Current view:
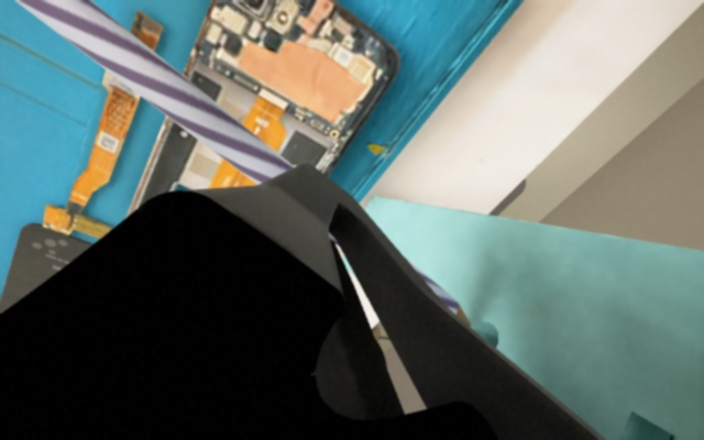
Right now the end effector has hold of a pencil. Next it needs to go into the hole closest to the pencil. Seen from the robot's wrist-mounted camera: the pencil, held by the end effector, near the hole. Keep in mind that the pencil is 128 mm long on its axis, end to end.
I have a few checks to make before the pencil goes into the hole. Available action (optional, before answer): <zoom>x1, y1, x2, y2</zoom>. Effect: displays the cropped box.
<zoom>420, 270, 540, 390</zoom>
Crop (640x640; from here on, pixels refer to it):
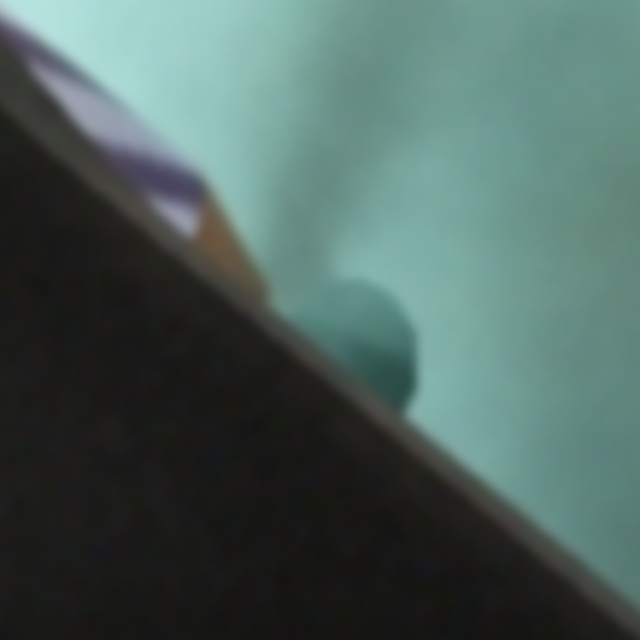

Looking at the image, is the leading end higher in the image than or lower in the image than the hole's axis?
higher

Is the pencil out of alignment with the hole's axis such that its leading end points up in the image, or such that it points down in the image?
down

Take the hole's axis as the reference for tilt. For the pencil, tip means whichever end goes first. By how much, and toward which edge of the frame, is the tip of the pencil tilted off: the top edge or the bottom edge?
12° toward the bottom edge

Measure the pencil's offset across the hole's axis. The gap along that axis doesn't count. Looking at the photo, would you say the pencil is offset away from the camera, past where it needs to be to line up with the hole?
Yes

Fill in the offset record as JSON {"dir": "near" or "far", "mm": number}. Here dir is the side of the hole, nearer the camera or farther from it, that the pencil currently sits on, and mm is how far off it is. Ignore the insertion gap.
{"dir": "far", "mm": 4}
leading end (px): [246, 301]
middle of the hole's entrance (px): [341, 368]
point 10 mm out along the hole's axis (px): [195, 308]
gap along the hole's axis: 3 mm
